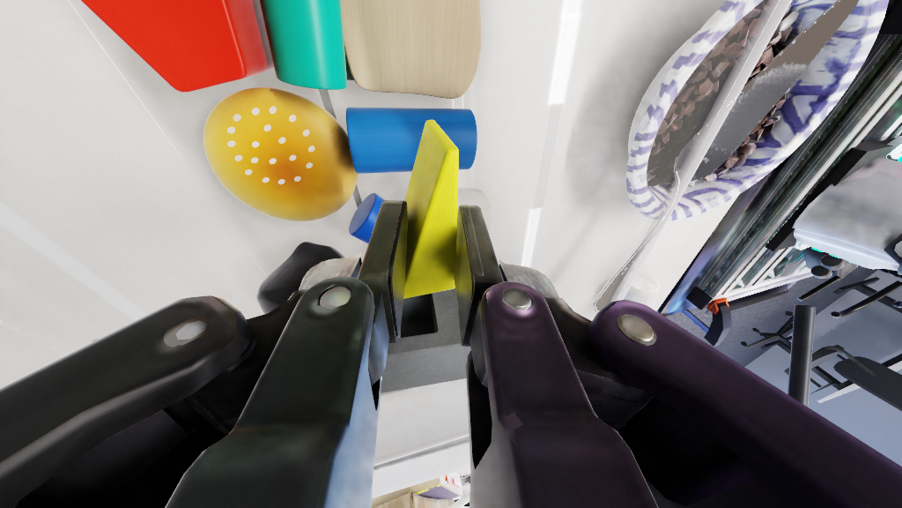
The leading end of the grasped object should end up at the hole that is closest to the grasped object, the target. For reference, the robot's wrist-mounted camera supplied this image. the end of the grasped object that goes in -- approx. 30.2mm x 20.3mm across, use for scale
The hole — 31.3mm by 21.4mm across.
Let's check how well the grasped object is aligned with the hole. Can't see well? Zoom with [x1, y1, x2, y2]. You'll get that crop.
[170, 0, 600, 430]
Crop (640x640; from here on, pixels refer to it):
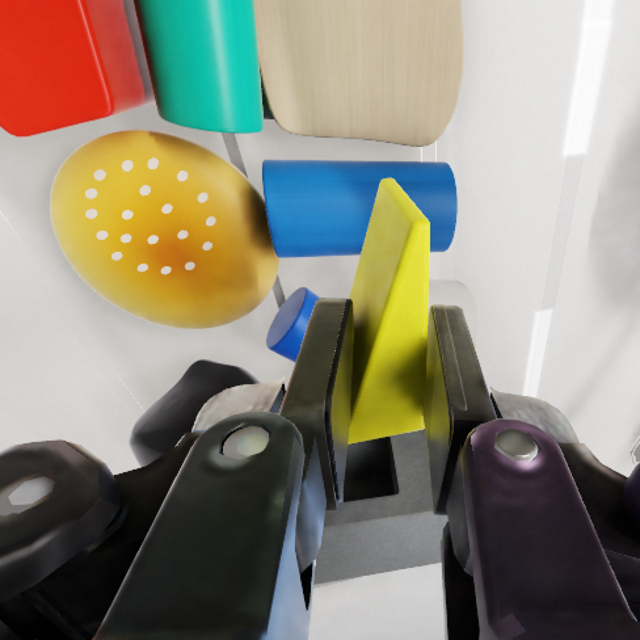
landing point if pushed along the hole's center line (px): [382, 504]
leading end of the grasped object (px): [373, 395]
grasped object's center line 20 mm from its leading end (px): [365, 329]
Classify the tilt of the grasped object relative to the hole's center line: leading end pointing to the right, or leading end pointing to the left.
right
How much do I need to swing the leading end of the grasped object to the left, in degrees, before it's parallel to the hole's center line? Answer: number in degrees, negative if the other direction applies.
+2
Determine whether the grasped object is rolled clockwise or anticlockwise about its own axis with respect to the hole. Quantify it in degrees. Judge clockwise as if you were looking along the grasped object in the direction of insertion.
4 degrees anticlockwise
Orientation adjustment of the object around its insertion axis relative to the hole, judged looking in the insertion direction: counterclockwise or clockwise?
clockwise
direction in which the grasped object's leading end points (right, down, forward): [0.01, 0.77, 0.64]
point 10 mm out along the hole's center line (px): [362, 443]
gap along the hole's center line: 4.8 cm
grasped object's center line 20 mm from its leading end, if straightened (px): [368, 328]
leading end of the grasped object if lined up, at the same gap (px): [352, 355]
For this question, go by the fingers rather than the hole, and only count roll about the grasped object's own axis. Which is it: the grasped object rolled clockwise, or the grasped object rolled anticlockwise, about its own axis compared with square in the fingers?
anticlockwise
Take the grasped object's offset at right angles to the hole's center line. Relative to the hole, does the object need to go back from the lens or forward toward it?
Back from the lens, 18 mm.
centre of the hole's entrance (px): [364, 461]
